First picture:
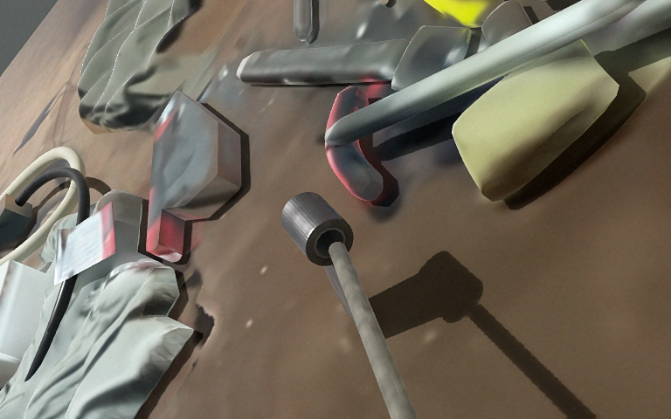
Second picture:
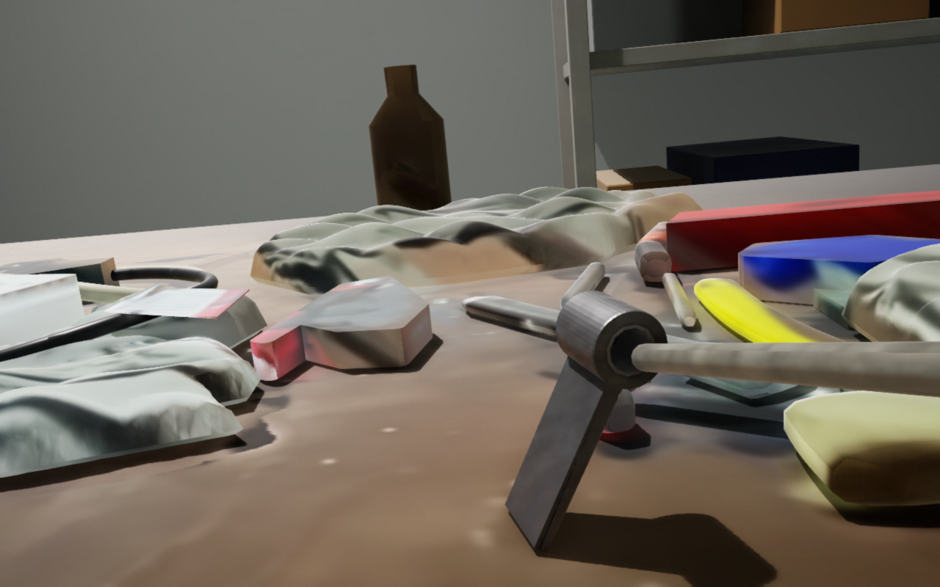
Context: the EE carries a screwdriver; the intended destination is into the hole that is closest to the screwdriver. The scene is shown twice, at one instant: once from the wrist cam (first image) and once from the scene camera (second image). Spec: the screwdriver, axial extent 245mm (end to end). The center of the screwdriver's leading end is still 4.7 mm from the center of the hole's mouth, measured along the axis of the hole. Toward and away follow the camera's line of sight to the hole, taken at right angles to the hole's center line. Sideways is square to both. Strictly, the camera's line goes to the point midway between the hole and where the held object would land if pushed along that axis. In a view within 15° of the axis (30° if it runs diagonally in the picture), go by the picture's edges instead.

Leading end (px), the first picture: (337, 249)
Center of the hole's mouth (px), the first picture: (329, 243)
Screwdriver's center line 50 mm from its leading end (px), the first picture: (371, 335)
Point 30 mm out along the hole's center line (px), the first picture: (376, 294)
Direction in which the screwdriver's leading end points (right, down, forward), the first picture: [-0.16, -0.36, 0.92]
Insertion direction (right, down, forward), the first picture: [-0.42, -0.42, 0.80]
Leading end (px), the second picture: (644, 357)
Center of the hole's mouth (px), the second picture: (631, 350)
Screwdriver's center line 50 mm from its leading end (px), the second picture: (792, 363)
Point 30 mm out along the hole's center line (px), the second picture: (718, 402)
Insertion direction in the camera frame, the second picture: [-0.26, -0.20, 0.94]
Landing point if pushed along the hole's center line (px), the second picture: (632, 350)
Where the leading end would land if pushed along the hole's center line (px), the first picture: (330, 242)
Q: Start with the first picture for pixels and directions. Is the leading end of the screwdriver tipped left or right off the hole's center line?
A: Right
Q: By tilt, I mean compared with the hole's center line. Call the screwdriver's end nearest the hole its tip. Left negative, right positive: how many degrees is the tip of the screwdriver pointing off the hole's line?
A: 9°
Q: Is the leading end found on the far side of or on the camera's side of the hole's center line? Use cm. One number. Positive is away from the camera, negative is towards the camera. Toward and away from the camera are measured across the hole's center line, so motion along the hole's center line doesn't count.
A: 0.00
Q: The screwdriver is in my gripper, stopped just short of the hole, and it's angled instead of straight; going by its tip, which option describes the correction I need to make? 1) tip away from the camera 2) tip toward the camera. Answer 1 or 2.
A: 2
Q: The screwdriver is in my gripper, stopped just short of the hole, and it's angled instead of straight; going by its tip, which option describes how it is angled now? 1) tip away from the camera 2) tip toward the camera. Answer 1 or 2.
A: 1
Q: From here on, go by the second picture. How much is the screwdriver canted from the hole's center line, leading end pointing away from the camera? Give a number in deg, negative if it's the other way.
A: +14
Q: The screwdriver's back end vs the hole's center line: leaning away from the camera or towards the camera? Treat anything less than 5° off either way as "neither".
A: Towards
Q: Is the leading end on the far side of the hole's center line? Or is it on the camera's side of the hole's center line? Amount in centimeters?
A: Far side, 0.03 cm
